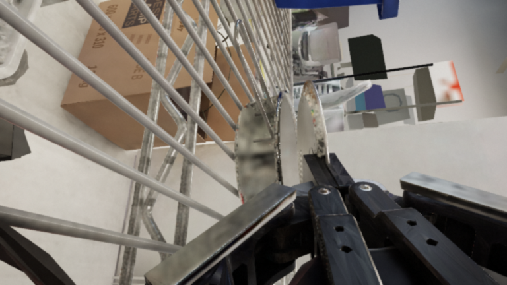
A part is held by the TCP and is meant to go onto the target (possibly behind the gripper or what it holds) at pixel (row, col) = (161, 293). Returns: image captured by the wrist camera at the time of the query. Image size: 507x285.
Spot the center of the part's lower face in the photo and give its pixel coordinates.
[305, 162]
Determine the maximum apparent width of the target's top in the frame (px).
147 px
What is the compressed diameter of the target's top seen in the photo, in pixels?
22 px
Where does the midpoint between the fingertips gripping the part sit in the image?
[318, 172]
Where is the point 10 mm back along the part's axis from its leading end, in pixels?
[322, 161]
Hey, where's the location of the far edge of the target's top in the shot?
[302, 161]
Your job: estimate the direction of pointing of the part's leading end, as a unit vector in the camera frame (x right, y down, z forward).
[-1.00, 0.06, 0.01]
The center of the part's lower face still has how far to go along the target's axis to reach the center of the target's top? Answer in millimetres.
11.3 mm
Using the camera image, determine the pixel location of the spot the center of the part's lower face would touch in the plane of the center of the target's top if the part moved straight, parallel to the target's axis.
[287, 163]
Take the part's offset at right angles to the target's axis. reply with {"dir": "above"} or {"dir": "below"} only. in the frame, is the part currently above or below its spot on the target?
{"dir": "below"}
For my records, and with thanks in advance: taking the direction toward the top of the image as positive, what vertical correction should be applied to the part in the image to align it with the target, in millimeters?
+1.1 mm
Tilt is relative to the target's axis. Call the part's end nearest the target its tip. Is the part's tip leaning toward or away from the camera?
It's leaning toward the camera.
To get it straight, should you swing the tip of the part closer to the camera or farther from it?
farther
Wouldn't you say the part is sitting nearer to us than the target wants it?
Yes
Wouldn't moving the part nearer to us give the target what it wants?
No
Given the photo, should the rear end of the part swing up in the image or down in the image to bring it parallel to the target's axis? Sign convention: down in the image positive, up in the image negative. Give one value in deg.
-1
